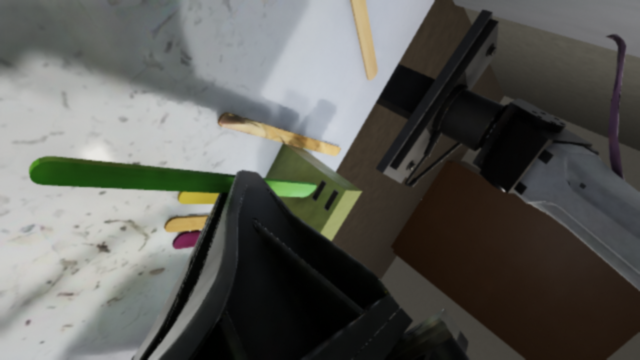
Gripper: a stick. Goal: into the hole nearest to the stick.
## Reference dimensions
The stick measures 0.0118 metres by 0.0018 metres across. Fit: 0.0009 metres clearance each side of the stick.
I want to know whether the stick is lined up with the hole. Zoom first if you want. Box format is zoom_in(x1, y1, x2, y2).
zoom_in(260, 150, 360, 250)
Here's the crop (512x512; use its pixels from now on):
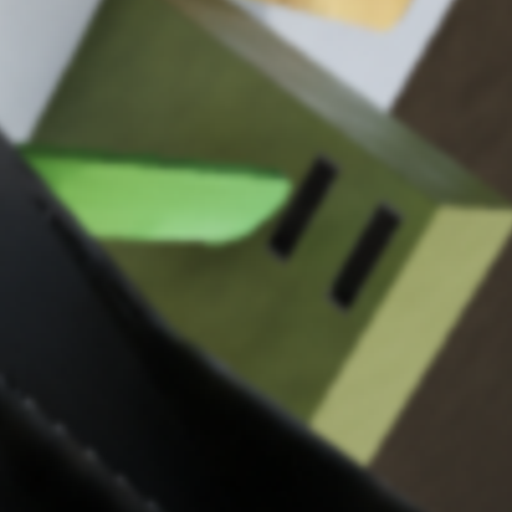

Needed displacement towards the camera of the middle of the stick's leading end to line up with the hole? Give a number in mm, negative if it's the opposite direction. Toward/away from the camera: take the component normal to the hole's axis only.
0.7

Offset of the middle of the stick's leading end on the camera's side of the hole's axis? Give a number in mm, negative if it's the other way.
-0.7

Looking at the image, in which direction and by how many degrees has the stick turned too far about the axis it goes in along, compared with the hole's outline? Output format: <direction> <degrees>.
clockwise 16
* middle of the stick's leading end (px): (268, 207)
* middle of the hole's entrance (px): (302, 208)
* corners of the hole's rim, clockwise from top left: (318, 156), (338, 171), (286, 260), (267, 244)
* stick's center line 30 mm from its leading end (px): (120, 195)
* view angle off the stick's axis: 32°
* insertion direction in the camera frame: [0.53, 0.06, 0.84]
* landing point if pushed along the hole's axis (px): (297, 208)
